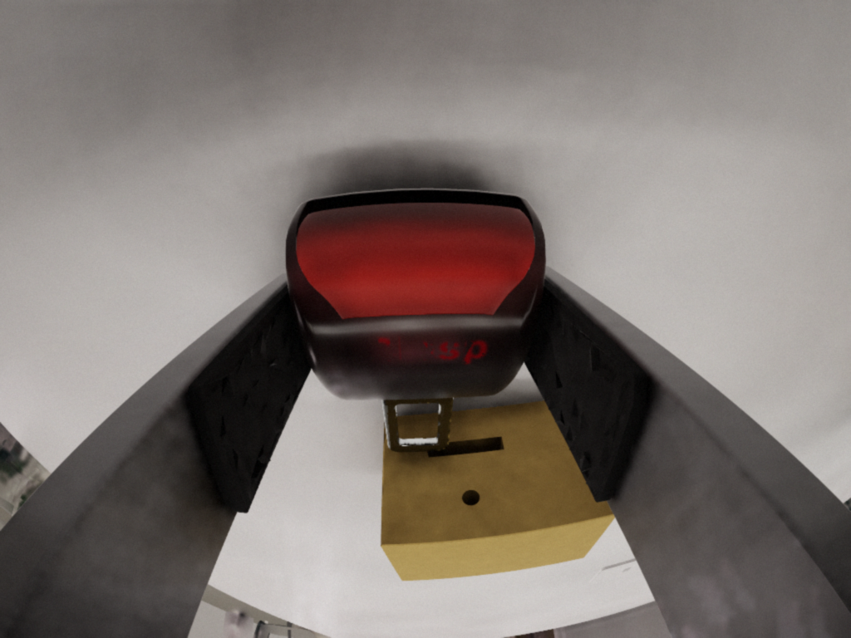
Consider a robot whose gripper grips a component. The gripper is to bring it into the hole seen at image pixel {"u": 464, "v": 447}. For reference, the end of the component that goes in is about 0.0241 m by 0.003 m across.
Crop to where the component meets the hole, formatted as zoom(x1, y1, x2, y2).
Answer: zoom(280, 230, 560, 510)
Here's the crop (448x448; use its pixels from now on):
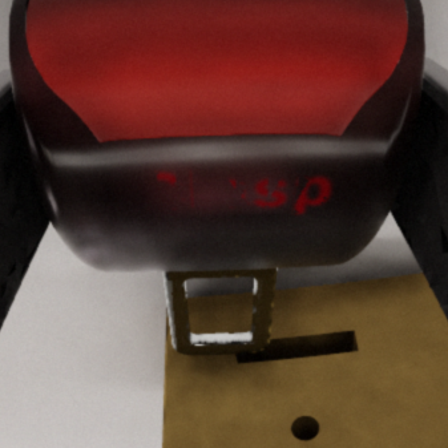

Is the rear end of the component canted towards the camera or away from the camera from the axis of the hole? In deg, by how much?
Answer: Towards, 3.9°

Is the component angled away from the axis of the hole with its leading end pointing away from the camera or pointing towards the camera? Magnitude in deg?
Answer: Away, 3.9°

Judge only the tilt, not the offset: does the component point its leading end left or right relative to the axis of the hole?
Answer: Left

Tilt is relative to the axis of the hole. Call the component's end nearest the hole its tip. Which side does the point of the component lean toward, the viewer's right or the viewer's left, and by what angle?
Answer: The viewer's left, 5.3°

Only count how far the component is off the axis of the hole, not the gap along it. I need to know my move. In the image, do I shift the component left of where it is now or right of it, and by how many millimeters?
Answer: Right of it, 15.9 mm

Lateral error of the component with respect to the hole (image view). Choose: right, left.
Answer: Left
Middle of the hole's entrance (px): [295, 347]
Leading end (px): [221, 350]
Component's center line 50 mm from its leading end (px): [218, 188]
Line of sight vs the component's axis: 29.7°
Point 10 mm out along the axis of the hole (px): [294, 320]
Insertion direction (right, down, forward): [0.09, 0.79, 0.61]
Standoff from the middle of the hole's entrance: 1.5 mm
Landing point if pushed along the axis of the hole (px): [222, 353]
